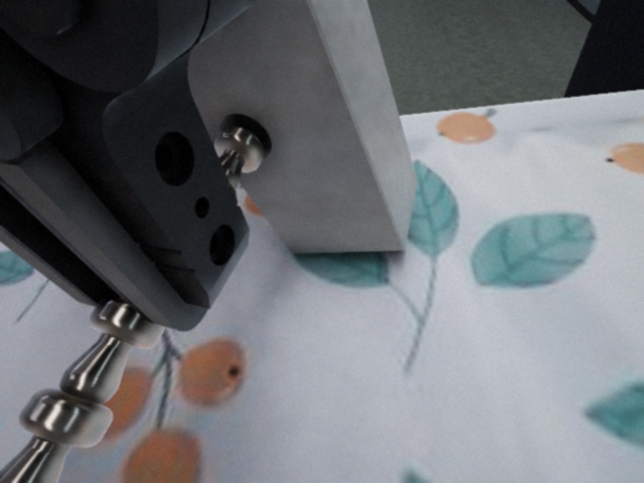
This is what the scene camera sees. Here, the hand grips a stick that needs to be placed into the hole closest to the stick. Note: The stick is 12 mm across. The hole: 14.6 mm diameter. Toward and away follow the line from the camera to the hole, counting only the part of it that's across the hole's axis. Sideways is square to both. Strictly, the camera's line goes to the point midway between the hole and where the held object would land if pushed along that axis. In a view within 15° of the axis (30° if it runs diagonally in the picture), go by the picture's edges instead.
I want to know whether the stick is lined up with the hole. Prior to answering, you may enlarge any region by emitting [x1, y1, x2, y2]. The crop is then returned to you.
[200, 80, 310, 190]
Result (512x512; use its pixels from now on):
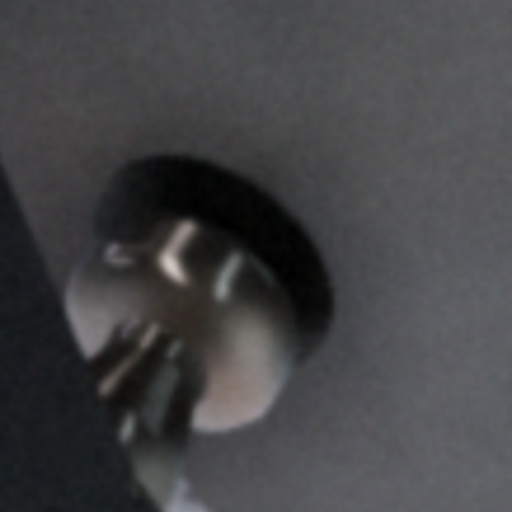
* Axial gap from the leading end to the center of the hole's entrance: 3.9 mm
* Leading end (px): [205, 290]
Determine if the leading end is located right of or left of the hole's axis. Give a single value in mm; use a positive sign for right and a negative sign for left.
+0.3
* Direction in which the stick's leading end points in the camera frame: [0.30, -0.80, 0.52]
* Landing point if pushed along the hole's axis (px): [234, 248]
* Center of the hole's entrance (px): [213, 270]
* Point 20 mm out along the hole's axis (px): [50, 510]
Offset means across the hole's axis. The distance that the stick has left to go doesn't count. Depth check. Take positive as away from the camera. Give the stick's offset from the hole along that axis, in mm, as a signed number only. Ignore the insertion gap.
-2.5
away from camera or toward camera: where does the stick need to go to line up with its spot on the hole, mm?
away from camera, 2.5 mm
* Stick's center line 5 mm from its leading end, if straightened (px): [167, 347]
